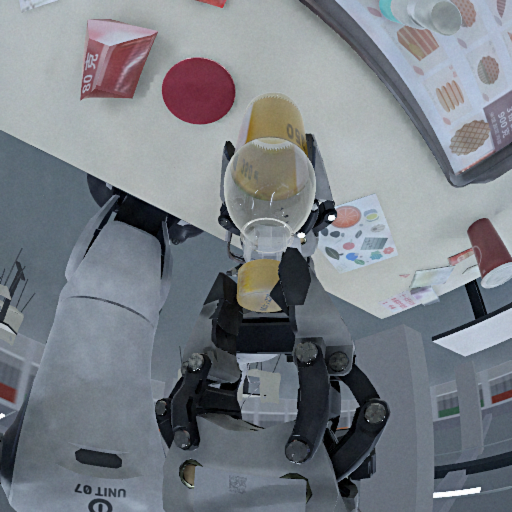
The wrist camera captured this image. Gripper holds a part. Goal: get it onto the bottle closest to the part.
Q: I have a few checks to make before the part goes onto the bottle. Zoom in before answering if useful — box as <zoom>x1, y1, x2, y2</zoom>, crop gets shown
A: <zoom>210, 220, 310, 320</zoom>
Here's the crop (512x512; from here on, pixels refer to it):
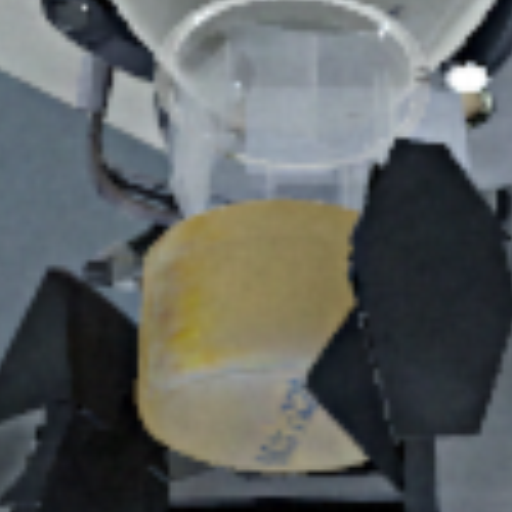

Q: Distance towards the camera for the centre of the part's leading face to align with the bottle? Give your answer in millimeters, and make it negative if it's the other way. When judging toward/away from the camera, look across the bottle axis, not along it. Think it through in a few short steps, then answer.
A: Leading end at [284, 272], bottle at [285, 206]
Gap along the axis ≈ 5.4 mm
Pushed straight on, it lands at [286, 229]
Its miss has a component of 22.4 px further from the camera
Scale that way ≈ 5.22 px/mm
Offset = 22.4 / 5.22 = 4.3 mm
Answer: +4.3

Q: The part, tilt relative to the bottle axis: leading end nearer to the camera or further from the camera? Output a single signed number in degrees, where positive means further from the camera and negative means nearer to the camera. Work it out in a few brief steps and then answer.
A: If it were straight, the part would be seen about 59° from end-on
It's seen about 60° from end-on
Its back end leans 60 - 59 = 1° further from the camera, so its leading end points nearer to the camera
Answer: -1

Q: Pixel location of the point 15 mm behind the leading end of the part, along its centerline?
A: [282, 405]

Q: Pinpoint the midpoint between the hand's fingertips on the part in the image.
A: [280, 266]

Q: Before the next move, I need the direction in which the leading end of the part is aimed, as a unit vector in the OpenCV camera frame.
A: [0.03, -0.83, 0.55]

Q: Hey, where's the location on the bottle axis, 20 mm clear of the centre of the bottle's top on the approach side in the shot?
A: [278, 381]

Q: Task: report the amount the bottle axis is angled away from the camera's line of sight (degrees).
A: 56°

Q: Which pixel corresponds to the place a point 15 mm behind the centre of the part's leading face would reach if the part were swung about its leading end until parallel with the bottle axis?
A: [278, 404]

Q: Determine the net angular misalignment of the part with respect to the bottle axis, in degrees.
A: 2°
